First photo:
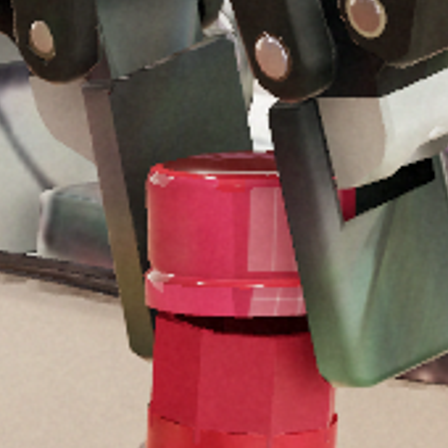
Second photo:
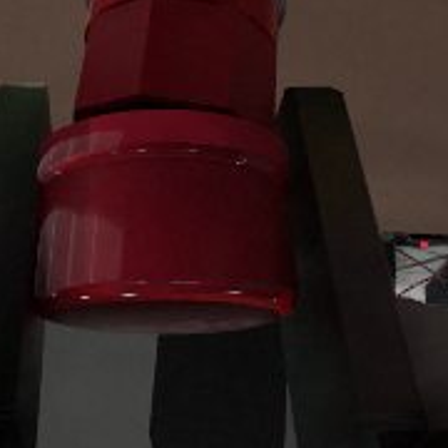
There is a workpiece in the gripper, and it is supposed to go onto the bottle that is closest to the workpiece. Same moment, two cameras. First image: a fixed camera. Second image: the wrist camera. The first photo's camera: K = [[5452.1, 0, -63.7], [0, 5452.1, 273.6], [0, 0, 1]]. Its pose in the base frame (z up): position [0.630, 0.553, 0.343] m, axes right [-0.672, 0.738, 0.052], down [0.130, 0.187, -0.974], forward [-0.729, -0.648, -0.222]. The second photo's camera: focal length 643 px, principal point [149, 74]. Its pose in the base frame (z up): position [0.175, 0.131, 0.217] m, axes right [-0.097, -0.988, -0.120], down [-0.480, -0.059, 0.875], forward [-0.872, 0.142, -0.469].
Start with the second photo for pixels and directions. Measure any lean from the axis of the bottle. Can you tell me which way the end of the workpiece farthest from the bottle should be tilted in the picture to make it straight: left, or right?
Left

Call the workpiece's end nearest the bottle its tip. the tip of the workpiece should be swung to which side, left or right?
right

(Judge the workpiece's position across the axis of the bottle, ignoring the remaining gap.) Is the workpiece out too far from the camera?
Yes

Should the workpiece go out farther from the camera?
No
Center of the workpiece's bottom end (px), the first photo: [262, 299]
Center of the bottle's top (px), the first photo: [249, 316]
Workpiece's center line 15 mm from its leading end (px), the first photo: [259, 181]
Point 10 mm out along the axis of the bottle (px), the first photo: [254, 238]
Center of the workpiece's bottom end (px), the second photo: [161, 162]
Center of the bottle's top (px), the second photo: [168, 141]
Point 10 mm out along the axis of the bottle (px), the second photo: [159, 226]
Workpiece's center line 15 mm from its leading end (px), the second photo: [162, 295]
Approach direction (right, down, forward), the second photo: [0.12, -0.88, 0.47]
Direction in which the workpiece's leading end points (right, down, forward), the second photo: [0.00, -0.88, 0.47]
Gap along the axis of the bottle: 2.0 mm
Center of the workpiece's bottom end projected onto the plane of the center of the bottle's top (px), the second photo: [163, 145]
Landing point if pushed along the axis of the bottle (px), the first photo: [261, 315]
